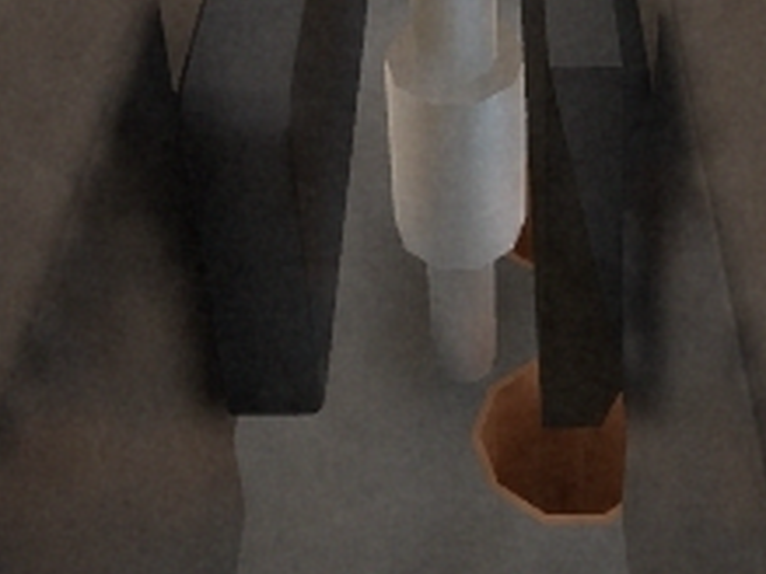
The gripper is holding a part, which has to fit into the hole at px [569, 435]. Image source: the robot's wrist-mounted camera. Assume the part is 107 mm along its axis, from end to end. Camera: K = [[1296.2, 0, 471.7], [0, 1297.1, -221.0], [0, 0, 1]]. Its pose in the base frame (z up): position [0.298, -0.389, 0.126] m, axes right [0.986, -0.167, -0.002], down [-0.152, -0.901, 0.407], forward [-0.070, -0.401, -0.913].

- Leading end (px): (463, 355)
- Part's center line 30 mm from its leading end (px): (456, 57)
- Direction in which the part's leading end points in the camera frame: [0.01, 0.87, 0.50]
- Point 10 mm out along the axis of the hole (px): (572, 333)
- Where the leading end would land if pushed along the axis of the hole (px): (463, 368)
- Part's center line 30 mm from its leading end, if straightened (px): (460, 26)
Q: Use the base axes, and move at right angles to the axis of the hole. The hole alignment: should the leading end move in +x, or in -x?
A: +x
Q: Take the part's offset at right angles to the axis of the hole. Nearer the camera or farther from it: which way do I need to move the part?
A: Nearer the camera.
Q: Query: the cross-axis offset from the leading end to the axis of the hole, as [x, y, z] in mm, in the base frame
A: [7.6, -1.3, 5.9]
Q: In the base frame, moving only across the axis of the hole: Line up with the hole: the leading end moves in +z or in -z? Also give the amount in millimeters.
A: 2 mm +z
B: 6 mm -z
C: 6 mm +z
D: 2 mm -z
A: C
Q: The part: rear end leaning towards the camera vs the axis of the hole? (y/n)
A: Yes
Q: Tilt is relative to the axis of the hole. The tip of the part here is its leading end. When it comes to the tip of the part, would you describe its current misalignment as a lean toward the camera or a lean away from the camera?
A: Away
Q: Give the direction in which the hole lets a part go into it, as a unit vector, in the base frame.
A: [-0.16, -0.99, 0.00]
